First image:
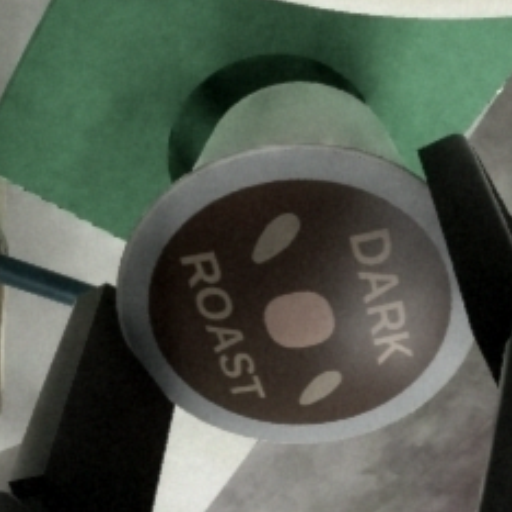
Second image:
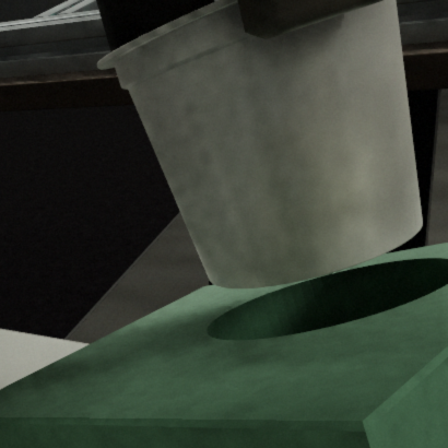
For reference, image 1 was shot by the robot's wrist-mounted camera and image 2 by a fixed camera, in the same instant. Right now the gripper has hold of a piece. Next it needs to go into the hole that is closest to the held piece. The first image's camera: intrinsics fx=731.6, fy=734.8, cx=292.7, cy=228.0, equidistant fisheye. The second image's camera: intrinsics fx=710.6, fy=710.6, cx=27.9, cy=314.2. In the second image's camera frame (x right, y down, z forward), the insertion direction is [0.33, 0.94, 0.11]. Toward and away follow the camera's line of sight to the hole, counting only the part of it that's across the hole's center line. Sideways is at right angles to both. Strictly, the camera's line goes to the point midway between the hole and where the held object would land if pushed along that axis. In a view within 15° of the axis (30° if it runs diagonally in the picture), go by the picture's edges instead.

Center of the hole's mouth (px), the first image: (273, 157)
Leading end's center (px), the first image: (299, 173)
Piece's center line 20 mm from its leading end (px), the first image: (299, 227)
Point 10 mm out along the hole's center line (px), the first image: (277, 179)
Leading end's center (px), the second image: (309, 250)
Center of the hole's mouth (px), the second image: (325, 297)
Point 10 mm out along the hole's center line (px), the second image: (309, 244)
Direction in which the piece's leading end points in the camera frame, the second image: [0.35, 0.91, 0.21]
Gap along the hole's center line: 0.8 cm
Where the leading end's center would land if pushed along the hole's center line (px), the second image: (322, 293)
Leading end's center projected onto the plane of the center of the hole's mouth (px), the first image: (295, 155)
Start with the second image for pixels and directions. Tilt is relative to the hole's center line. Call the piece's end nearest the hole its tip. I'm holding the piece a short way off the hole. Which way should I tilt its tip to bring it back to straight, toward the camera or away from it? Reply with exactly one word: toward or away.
toward
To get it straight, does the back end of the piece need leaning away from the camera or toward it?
Away from the camera
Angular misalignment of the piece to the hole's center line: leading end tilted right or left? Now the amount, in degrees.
1° left
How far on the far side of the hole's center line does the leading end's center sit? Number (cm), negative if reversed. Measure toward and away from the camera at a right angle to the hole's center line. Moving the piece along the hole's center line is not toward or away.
0.4
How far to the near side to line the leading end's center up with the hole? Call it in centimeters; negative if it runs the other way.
0.4
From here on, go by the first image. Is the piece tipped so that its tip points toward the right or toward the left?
Its tip points toward the right.
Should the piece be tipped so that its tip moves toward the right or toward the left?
Its tip should move toward the left.
